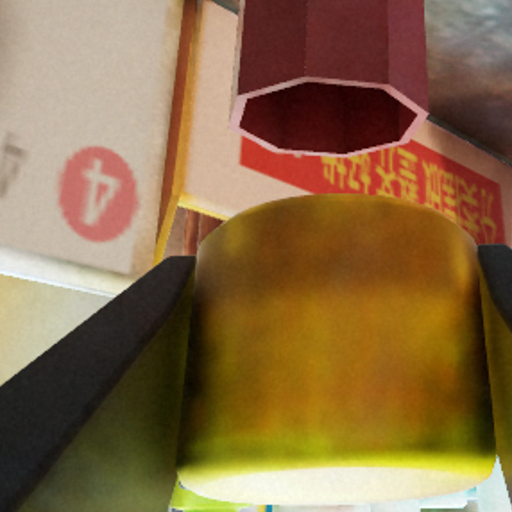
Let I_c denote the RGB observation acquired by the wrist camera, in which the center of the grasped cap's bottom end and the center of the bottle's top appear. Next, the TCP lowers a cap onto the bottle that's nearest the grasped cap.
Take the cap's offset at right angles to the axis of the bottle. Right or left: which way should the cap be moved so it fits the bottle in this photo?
left
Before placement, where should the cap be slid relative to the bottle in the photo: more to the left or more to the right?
It should be slid more to the left.
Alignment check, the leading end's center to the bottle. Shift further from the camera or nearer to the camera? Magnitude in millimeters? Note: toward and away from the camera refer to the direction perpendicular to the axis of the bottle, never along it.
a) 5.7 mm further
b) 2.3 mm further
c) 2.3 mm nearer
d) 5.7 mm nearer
a
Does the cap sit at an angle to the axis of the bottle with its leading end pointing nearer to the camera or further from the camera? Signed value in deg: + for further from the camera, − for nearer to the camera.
4.0
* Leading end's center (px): [338, 241]
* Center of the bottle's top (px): [327, 121]
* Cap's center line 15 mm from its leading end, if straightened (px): [336, 373]
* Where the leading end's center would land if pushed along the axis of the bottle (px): [340, 104]
